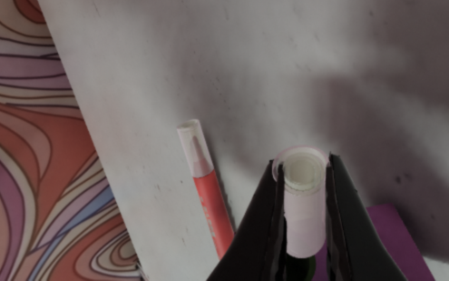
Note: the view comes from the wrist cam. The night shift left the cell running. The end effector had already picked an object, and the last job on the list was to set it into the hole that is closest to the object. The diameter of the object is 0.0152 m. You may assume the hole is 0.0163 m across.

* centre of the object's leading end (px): (302, 233)
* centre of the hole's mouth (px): (284, 263)
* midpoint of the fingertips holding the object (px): (303, 171)
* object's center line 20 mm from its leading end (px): (302, 201)
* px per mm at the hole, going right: 3.1
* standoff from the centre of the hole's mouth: 0.82 cm
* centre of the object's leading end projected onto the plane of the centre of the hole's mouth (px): (302, 250)
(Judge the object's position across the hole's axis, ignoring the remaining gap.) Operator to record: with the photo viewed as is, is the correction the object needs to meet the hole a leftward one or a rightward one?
Leftward
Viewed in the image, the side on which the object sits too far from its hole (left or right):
Right
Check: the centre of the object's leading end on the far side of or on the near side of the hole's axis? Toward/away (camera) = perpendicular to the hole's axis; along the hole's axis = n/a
far side
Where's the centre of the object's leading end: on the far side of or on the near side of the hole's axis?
far side
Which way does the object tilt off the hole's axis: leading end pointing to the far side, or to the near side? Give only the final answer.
far side
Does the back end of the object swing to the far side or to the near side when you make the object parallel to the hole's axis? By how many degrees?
far side, 14°
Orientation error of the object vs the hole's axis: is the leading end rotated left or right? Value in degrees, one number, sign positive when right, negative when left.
0
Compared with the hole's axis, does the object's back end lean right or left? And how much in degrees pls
0°
